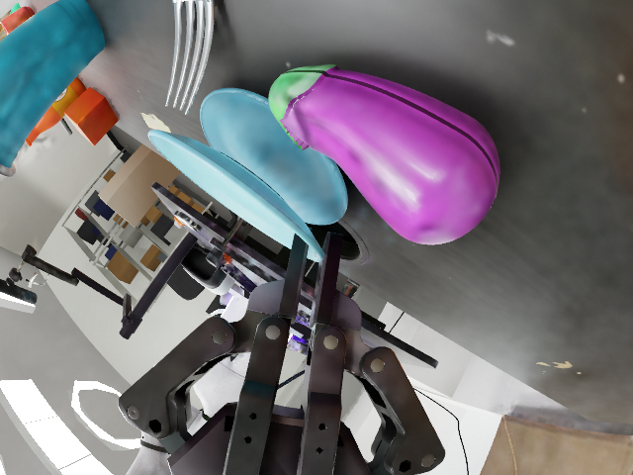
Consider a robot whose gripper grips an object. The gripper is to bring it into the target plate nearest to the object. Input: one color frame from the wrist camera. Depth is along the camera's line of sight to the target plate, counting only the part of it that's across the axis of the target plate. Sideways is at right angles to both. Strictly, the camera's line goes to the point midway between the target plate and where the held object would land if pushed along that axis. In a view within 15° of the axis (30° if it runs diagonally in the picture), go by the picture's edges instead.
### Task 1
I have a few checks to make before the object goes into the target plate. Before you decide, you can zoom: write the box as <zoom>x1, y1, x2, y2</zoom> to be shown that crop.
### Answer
<zoom>120, 0, 460, 340</zoom>
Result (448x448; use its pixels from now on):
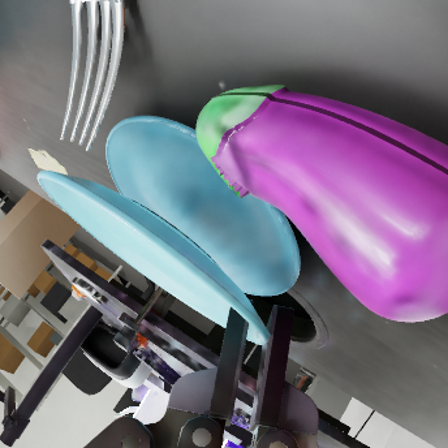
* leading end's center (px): x=167, y=240
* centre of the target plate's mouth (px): x=191, y=217
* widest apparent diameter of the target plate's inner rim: 223 px
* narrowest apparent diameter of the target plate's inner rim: 102 px
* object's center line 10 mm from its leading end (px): x=150, y=263
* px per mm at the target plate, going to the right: 2.4
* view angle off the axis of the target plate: 65 degrees
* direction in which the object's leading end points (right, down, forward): [0.54, -0.82, 0.16]
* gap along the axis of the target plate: 20 mm
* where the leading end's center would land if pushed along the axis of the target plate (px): x=200, y=202
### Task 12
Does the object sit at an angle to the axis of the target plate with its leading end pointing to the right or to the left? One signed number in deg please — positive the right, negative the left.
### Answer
-4
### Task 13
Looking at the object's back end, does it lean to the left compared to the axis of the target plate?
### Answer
no
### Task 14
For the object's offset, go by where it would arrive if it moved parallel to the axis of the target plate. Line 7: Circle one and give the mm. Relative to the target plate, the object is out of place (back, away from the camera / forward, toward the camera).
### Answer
Forward, toward the camera, 16 mm
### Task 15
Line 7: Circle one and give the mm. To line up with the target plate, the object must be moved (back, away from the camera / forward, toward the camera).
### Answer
Back, away from the camera, 16 mm
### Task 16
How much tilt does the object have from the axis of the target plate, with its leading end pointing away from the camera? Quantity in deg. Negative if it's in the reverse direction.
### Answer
-9
